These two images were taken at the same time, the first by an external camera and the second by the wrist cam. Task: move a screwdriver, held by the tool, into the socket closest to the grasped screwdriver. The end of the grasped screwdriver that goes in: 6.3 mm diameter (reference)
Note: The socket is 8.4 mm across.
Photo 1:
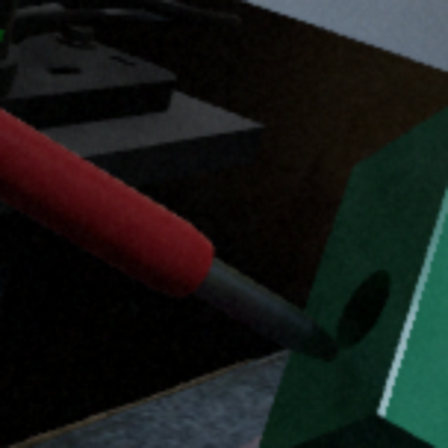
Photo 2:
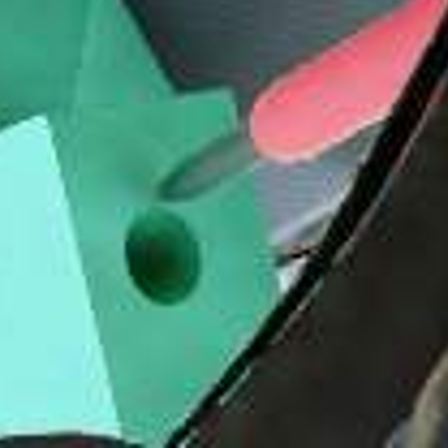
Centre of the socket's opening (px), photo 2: (163, 256)
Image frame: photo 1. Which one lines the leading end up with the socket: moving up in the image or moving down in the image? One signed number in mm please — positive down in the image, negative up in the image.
-4.8
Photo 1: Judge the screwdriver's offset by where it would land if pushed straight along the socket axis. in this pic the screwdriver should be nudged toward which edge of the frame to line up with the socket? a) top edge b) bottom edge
a
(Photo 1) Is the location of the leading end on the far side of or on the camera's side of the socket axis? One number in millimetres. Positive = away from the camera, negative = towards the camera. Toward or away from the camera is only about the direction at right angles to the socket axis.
-1.7
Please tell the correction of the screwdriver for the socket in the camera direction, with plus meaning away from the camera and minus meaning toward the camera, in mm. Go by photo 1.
+1.7 mm
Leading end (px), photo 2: (166, 193)
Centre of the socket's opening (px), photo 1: (362, 309)
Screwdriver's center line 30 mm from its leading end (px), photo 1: (72, 197)
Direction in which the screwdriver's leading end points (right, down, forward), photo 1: [0.82, 0.46, 0.35]
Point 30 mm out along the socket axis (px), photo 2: (428, 153)
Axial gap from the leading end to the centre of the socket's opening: 1.1 mm
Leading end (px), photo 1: (332, 352)
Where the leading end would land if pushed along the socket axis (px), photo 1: (342, 358)
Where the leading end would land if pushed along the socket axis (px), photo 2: (157, 197)
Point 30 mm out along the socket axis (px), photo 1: (88, 151)
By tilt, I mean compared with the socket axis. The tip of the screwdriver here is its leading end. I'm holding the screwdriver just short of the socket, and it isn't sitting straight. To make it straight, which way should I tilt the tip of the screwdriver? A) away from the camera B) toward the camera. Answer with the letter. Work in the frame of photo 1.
B
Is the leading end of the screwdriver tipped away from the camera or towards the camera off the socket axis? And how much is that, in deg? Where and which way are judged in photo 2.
Away, 9 deg
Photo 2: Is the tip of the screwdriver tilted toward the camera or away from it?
away
